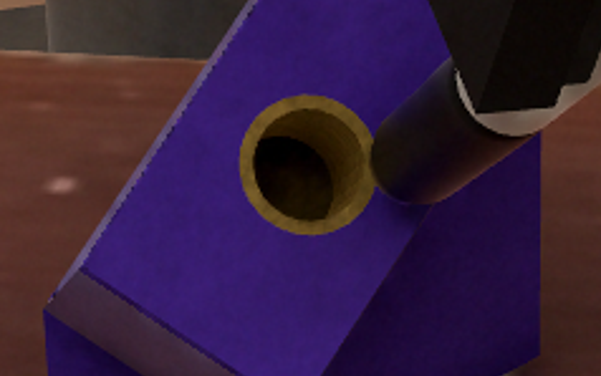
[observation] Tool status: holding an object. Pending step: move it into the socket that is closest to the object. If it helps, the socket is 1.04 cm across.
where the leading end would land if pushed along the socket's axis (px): (402, 169)
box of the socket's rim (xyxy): [252, 108, 364, 221]
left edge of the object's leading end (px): (364, 164)
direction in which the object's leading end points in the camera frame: [-0.28, 0.17, 0.95]
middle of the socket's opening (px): (308, 164)
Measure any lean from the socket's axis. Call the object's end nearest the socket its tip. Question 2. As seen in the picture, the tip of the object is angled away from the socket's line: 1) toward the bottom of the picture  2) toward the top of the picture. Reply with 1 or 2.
1
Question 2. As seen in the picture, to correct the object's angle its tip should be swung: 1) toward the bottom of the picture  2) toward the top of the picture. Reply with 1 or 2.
2
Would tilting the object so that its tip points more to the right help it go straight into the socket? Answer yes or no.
yes
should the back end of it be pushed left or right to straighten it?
left
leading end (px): (405, 167)
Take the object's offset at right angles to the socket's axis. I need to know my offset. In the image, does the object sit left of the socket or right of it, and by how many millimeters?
Right of it, 9 mm
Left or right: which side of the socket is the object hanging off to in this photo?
right
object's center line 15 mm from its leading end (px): (457, 124)
